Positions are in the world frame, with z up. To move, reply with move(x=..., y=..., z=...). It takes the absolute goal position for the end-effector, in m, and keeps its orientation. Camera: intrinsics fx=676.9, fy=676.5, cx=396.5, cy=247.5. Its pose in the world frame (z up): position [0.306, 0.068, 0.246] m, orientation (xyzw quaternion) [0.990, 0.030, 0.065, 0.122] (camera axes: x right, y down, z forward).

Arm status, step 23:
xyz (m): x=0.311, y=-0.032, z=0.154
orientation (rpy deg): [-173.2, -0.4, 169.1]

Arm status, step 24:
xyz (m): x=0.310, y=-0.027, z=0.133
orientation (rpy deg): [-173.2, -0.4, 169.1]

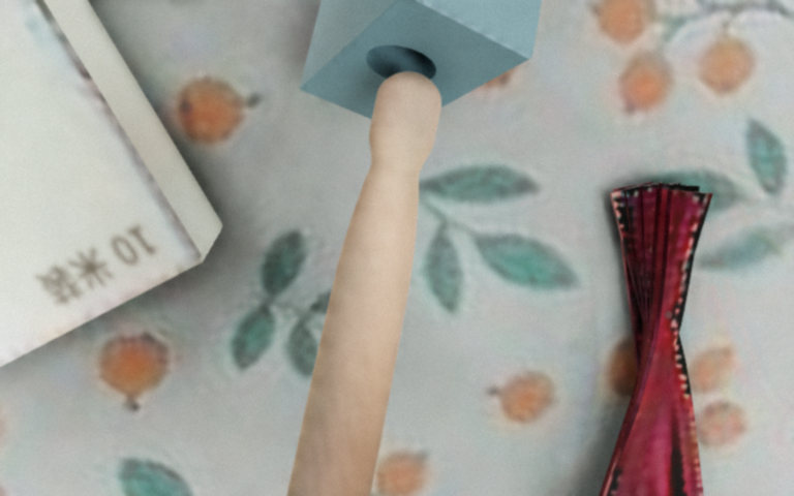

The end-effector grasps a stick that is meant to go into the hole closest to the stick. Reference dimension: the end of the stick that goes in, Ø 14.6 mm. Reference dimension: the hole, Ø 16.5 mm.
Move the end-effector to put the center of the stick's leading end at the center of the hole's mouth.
move(x=0.307, y=-0.025, z=0.129)
